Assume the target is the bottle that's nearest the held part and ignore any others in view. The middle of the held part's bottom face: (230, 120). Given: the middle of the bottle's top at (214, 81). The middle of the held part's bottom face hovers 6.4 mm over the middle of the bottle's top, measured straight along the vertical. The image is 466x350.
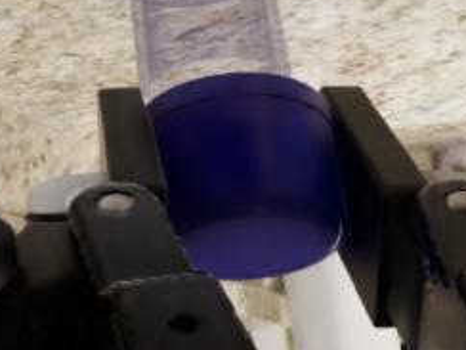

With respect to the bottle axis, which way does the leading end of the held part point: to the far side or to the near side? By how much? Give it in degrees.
Far side, 12 deg
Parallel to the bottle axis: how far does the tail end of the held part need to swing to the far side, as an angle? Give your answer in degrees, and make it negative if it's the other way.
+12
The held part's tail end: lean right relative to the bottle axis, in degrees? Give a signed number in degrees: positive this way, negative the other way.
0
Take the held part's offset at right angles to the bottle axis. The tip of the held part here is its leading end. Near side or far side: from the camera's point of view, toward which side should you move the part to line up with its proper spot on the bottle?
Near side
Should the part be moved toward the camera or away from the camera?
toward the camera
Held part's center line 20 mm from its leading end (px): (246, 238)
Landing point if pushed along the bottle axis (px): (225, 83)
